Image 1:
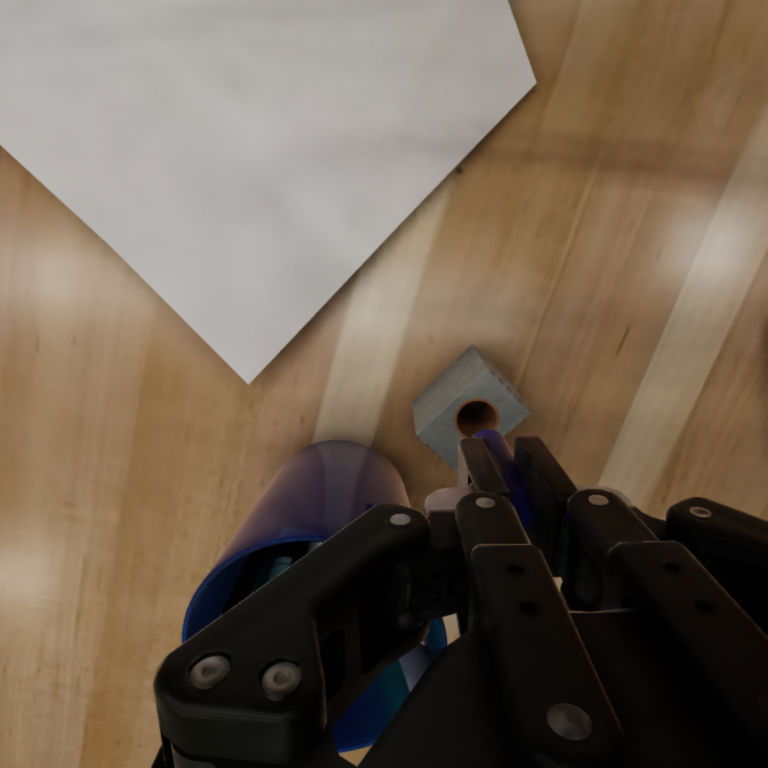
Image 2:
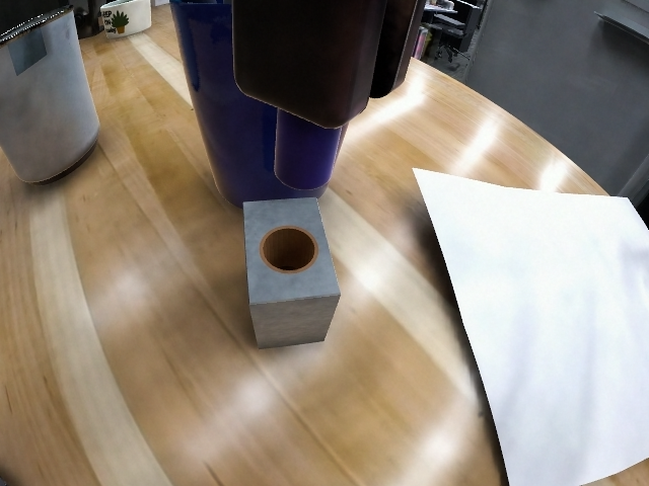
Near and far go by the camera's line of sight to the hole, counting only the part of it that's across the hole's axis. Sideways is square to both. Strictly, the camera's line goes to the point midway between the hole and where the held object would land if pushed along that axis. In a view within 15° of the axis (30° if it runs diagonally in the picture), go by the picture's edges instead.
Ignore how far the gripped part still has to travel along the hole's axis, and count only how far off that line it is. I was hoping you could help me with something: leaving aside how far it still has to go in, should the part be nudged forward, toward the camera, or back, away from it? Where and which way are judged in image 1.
back

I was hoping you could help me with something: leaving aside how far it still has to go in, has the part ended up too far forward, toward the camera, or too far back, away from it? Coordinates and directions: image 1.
forward

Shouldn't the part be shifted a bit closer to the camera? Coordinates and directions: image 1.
No
